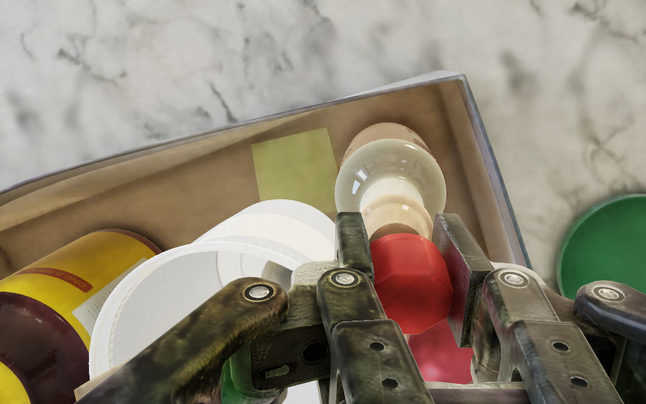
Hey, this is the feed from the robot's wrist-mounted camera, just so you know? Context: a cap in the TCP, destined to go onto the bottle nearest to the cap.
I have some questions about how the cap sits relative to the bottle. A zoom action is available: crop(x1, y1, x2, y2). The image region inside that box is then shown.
crop(350, 180, 510, 340)
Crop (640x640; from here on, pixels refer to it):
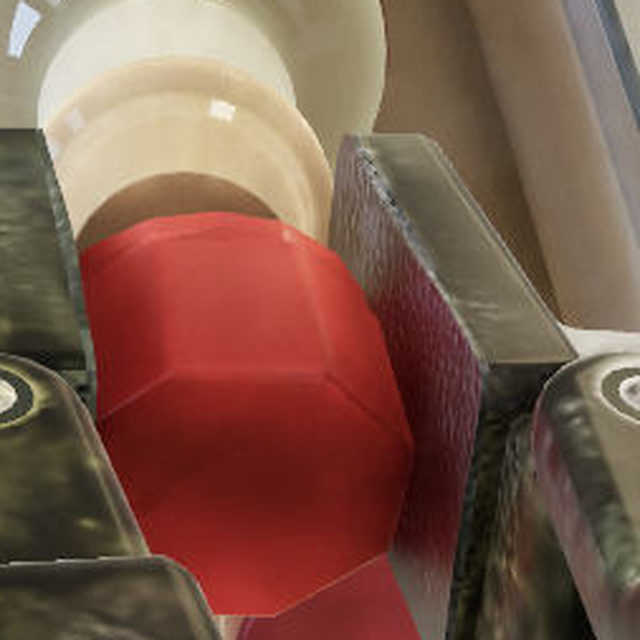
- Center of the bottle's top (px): (182, 285)
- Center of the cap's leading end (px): (197, 341)
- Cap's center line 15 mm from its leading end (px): (228, 503)
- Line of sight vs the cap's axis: 44.7°
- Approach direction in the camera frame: [0.09, -0.21, 0.97]
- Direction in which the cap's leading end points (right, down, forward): [-0.03, -0.61, 0.79]
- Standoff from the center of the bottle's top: 13 mm
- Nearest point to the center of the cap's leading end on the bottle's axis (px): (188, 338)
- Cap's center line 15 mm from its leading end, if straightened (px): (206, 416)
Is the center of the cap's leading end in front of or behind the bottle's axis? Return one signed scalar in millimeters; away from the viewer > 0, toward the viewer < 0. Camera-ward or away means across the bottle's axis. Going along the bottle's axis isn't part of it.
0
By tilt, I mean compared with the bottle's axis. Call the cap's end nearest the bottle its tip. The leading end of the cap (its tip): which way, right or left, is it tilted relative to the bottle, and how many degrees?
Left, 2.9°
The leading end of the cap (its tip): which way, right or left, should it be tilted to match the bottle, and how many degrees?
Right, 2.9°
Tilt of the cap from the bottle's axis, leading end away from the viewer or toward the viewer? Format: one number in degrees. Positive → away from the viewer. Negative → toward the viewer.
-26.1
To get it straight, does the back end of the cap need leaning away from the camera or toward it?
Toward the camera
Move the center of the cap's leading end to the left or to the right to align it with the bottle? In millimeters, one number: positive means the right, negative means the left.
-1
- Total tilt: 26.2°
